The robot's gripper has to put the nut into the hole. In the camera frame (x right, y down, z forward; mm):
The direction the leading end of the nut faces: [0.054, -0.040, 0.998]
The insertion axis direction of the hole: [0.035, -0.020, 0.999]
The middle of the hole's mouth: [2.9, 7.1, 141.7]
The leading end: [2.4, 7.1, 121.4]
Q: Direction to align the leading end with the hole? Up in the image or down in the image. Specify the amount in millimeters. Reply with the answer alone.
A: down, 0.4 mm
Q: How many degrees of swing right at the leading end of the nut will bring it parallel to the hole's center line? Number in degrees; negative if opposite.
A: -1.1
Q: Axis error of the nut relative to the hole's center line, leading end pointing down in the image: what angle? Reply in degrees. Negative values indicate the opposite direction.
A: -1.2
